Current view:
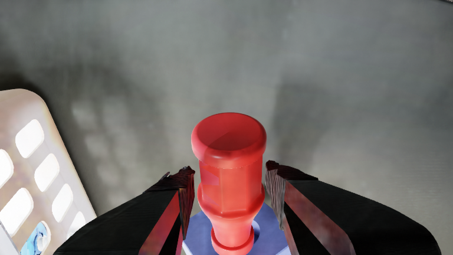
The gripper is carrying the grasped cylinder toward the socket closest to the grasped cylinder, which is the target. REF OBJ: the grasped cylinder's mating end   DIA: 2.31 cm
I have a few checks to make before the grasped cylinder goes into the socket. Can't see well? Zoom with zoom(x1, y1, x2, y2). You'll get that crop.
zoom(120, 45, 330, 255)
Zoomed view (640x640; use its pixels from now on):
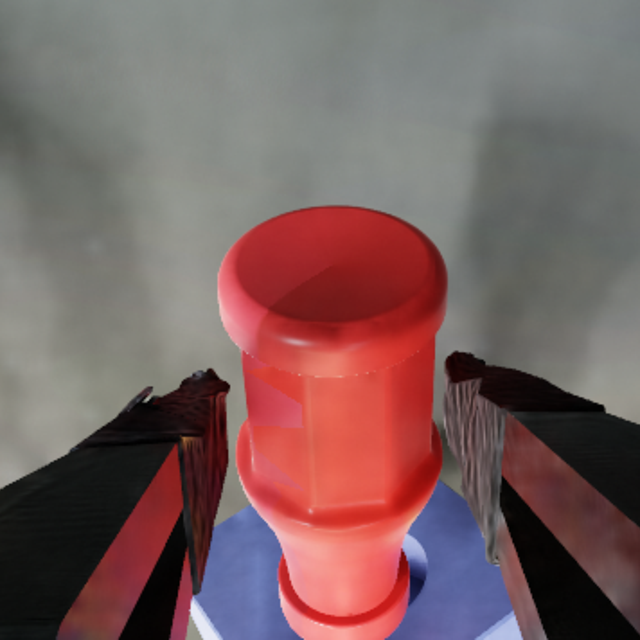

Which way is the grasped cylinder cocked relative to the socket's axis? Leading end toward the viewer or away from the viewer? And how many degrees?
13.2 deg away

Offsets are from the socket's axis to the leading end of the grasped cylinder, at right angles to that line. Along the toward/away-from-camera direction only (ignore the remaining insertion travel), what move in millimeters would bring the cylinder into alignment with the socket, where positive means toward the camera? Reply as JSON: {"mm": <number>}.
{"mm": -18.3}

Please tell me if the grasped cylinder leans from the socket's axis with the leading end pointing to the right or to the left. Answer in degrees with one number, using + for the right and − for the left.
-11.7
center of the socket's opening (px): (360, 577)
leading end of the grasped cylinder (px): (344, 596)
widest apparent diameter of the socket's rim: 138 px
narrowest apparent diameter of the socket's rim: 98 px
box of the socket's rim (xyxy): [294, 527, 427, 633]
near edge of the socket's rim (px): (380, 625)
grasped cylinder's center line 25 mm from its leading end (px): (341, 505)
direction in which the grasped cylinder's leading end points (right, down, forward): [0.03, 0.81, 0.59]

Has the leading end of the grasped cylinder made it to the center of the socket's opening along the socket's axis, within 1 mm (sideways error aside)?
no
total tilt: 17.6 deg
